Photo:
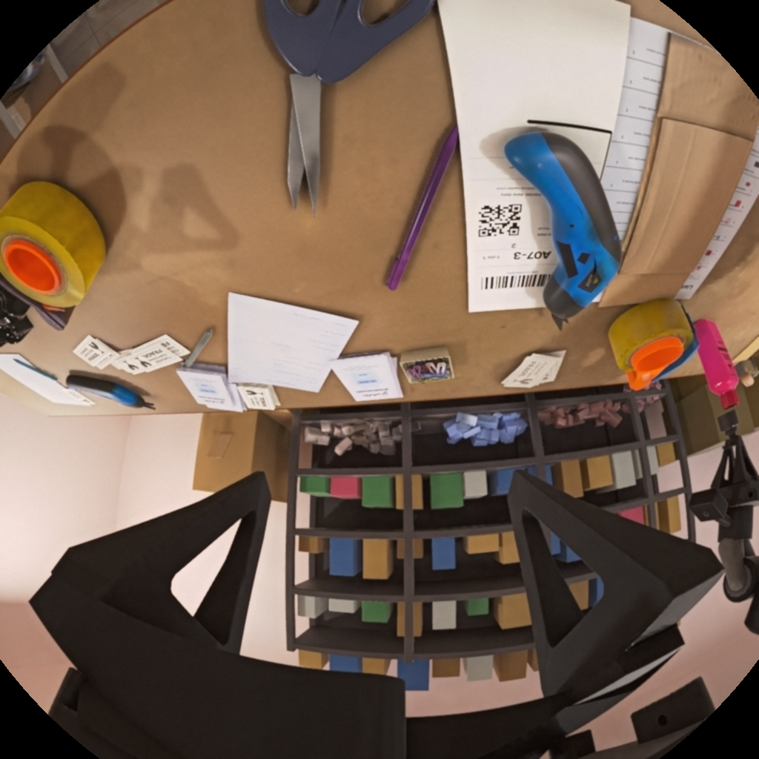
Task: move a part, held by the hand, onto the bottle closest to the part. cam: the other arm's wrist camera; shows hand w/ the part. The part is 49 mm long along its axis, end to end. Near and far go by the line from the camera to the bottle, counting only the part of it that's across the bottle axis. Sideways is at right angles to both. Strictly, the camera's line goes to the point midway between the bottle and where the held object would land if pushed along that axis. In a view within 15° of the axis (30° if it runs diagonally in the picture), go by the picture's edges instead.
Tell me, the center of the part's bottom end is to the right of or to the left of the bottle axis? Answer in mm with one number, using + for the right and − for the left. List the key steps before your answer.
Leading end at (725, 413), bottle at (731, 406)
Gap along the axis ≈ 5.6 mm
Pushed straight on, it lands at (725, 410)
Its miss has a component of 7.1 px to the left
Scale that way ≈ 0.6 px/mm
Offset = 7.1 / 0.6 = 11.8 mm
=> -11.8
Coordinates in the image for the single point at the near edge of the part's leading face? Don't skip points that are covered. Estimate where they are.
(725, 413)
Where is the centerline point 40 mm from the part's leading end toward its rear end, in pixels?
(733, 439)
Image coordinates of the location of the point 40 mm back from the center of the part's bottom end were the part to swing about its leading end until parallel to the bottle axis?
(732, 440)
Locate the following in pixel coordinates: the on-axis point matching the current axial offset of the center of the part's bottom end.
(732, 409)
